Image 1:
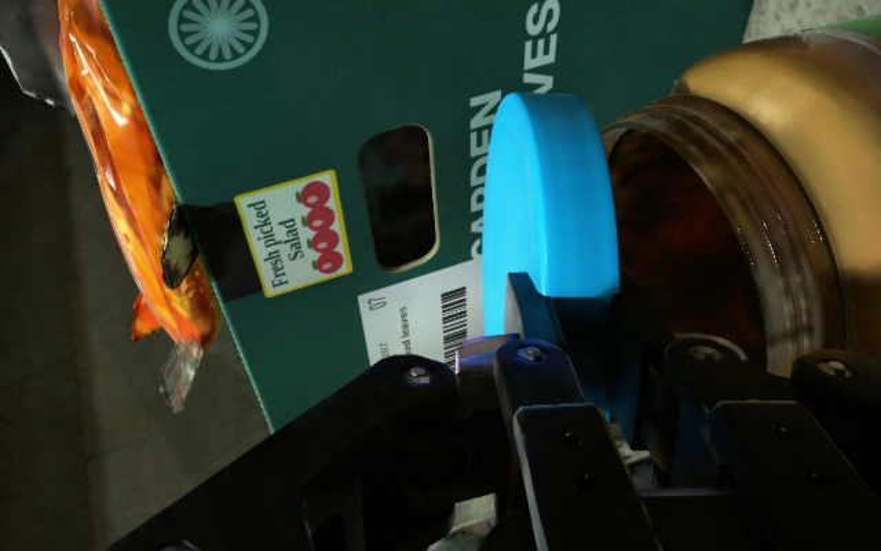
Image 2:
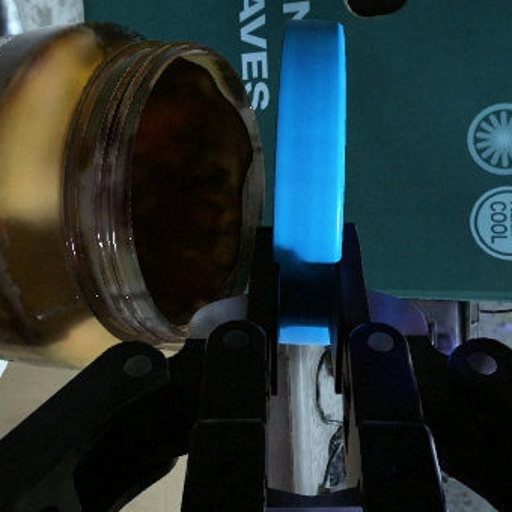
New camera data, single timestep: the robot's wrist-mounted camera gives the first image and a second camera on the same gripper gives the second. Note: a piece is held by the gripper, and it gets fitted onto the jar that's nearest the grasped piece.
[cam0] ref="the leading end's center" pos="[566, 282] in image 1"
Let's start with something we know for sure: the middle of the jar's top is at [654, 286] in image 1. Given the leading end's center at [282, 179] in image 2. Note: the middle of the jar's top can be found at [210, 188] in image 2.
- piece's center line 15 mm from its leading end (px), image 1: [508, 283]
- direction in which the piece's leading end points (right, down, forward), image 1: [1.00, -0.02, 0.07]
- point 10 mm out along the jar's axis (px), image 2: [241, 188]
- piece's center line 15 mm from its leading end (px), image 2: [332, 181]
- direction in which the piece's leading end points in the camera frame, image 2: [-1.00, -0.03, 0.03]
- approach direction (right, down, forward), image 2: [-0.94, 0.03, 0.34]
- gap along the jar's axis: 1.9 cm
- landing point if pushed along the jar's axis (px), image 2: [225, 181]
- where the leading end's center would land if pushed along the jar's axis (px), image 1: [631, 260]
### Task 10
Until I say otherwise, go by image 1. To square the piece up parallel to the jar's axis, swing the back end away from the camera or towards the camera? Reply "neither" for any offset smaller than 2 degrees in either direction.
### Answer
towards
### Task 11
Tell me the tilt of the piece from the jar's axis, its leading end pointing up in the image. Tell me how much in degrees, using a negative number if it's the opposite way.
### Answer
-17.2
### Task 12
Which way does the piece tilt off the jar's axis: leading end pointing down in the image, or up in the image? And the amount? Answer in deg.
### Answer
down, 17.2 degrees
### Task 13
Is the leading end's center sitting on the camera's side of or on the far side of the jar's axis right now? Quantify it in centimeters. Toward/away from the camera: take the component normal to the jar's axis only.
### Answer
far side, 0.7 cm
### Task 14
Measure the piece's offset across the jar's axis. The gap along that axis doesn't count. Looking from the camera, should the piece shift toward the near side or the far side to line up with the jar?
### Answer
Near side
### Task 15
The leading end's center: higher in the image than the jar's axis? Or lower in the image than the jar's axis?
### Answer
higher
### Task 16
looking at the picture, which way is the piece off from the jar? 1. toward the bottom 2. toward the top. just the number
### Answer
2
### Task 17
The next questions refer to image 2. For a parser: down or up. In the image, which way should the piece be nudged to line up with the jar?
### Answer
down
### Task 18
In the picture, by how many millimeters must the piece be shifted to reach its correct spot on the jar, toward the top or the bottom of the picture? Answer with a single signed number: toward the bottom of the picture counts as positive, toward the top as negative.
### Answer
+2 mm
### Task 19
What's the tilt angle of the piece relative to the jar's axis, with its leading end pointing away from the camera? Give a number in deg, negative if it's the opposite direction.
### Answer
-18.1
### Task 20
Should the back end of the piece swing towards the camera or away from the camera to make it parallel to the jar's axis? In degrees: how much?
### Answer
towards, 18.1 degrees
